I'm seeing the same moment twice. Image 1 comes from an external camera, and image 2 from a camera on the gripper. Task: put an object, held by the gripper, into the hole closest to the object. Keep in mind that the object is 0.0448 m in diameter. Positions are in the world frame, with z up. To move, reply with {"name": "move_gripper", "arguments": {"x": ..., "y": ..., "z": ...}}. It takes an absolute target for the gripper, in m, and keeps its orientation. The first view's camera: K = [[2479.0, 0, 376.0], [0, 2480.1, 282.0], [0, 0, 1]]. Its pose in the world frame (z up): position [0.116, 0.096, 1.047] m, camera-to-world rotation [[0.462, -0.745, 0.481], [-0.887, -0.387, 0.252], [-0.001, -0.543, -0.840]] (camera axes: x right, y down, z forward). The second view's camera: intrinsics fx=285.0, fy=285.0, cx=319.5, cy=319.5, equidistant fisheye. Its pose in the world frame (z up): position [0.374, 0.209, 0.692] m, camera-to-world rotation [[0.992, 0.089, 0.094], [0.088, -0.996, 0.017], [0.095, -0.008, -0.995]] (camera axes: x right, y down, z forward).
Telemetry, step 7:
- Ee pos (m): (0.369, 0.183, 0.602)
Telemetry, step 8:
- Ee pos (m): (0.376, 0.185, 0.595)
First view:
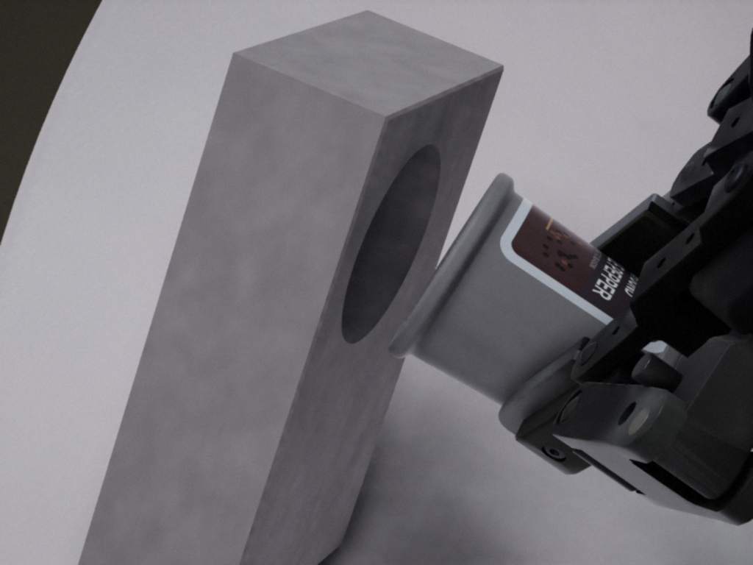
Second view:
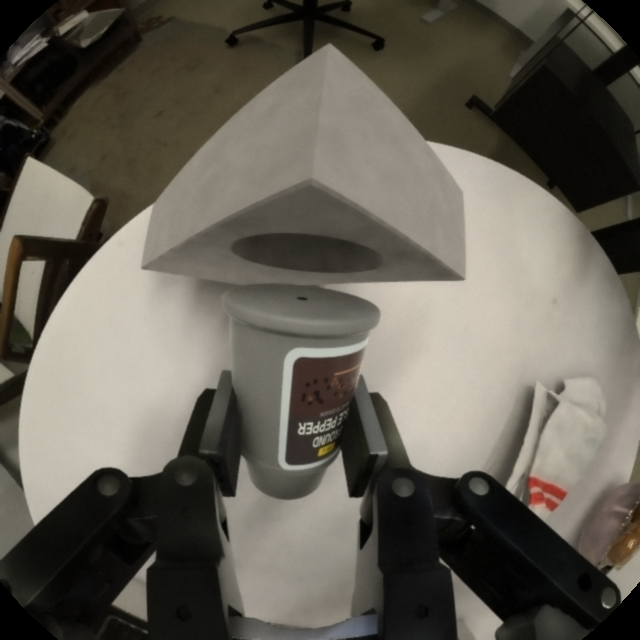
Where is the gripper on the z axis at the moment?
0.595
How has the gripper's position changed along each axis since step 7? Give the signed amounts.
(0.007, 0.002, -0.007)
